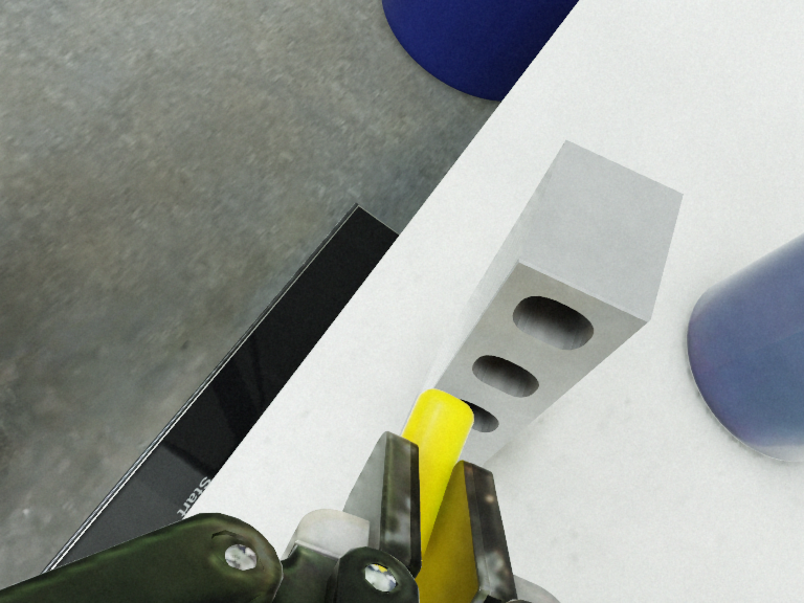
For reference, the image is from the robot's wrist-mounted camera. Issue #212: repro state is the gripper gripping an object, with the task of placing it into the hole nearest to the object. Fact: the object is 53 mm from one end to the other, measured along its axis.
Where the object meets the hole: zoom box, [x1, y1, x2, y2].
[330, 260, 560, 490]
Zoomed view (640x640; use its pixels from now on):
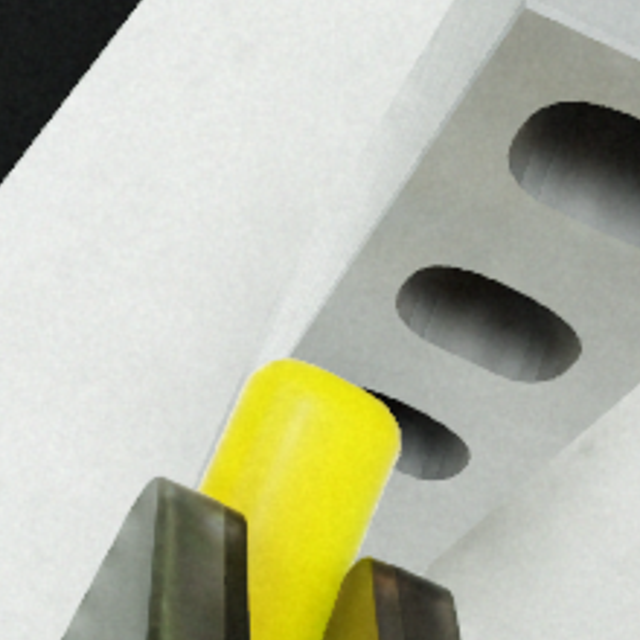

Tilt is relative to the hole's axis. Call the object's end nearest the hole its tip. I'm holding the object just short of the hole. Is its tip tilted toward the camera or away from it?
Toward the camera.

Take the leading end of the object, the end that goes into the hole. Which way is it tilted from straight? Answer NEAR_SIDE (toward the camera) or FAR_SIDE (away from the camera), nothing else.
NEAR_SIDE
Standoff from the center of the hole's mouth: 10.6 mm
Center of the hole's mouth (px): [485, 326]

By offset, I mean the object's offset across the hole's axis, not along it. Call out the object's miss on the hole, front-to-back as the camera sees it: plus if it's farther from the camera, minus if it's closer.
-2.8 mm

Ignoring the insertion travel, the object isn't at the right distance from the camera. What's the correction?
Move it farther from the camera.
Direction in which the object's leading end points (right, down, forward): [0.39, -0.86, 0.33]
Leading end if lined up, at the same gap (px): [441, 444]
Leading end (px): [334, 384]
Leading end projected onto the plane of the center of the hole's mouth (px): [382, 267]
